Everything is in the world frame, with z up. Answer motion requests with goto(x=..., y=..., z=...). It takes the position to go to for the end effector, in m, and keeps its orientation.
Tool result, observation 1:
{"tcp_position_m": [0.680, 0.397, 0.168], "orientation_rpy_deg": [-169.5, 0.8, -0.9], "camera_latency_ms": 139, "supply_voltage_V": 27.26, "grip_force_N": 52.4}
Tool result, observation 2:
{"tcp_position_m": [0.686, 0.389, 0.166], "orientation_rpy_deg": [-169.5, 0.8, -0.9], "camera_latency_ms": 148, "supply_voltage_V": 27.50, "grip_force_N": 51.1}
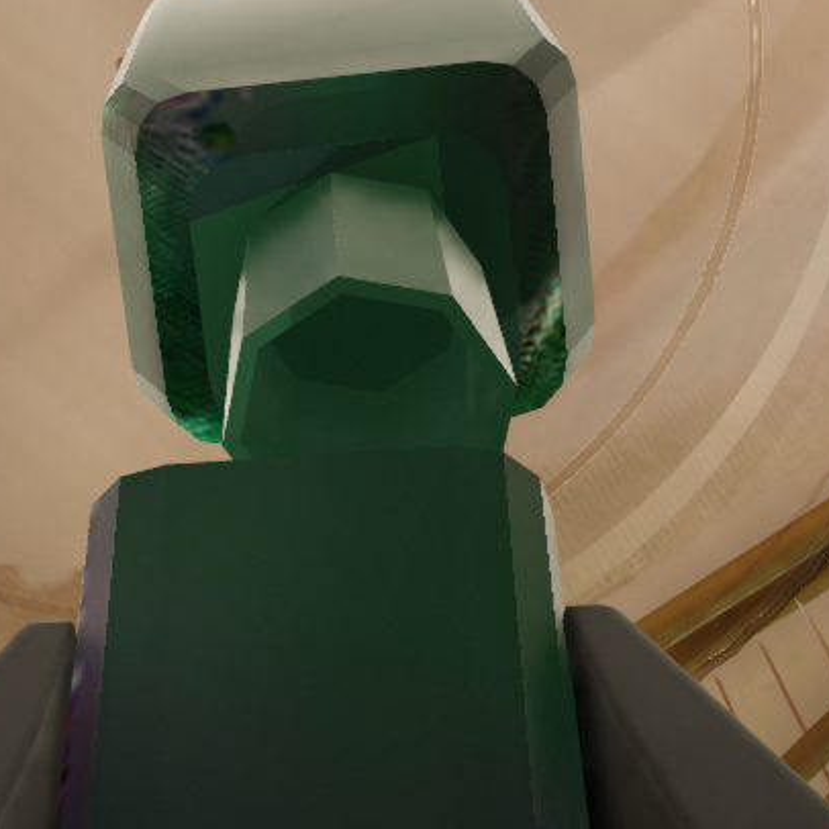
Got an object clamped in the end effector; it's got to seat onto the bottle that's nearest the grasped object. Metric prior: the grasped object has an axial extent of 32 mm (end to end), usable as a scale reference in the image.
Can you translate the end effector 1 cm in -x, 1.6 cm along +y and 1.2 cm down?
goto(x=0.676, y=0.405, z=0.154)
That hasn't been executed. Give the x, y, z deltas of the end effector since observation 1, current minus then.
[0.006, -0.008, -0.002]
